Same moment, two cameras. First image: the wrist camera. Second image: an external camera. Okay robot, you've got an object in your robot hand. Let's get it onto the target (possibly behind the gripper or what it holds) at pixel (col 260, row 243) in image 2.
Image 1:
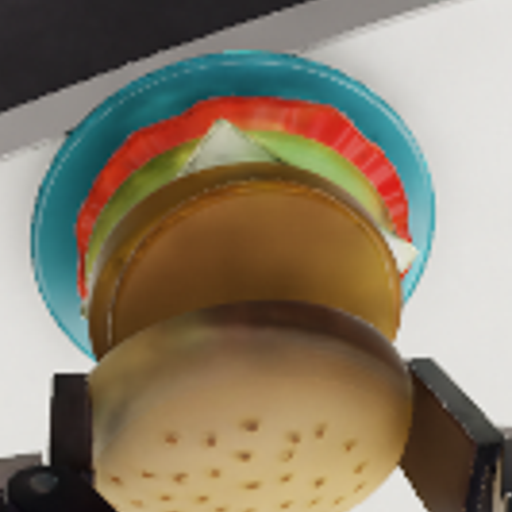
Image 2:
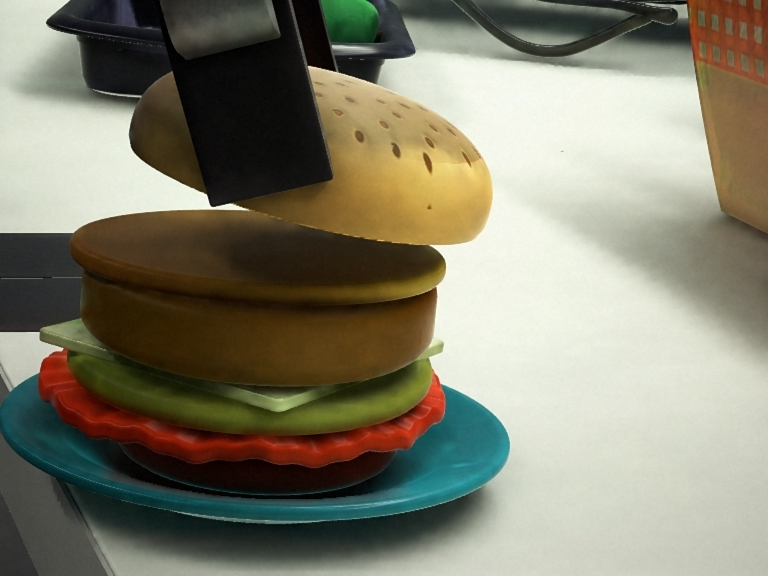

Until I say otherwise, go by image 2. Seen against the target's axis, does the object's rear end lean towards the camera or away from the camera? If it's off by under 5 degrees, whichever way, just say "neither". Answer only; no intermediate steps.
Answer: neither
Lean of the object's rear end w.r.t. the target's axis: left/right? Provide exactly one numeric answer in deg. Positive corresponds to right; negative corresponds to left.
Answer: 10
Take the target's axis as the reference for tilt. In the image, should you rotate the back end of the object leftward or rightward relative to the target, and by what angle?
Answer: Leftward, 10°
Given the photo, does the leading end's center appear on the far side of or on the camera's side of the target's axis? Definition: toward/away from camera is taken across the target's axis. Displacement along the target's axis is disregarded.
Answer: Camera's side
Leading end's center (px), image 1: [240, 410]
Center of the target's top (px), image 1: [252, 340]
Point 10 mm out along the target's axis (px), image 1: [259, 373]
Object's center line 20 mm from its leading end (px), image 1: [253, 497]
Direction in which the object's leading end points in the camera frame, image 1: [-0.02, -0.73, 0.69]
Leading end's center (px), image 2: [306, 189]
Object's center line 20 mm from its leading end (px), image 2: [332, 86]
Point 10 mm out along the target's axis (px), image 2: [263, 192]
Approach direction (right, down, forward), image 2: [-0.08, 0.97, 0.25]
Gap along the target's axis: 12 mm
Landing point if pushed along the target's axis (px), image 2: [301, 251]
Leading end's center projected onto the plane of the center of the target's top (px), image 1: [232, 370]
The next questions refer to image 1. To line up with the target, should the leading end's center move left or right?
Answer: Right
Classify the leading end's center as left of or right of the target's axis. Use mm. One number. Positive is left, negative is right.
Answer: 5
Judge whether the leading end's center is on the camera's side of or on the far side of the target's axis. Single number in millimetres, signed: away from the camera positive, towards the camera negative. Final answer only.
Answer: 7
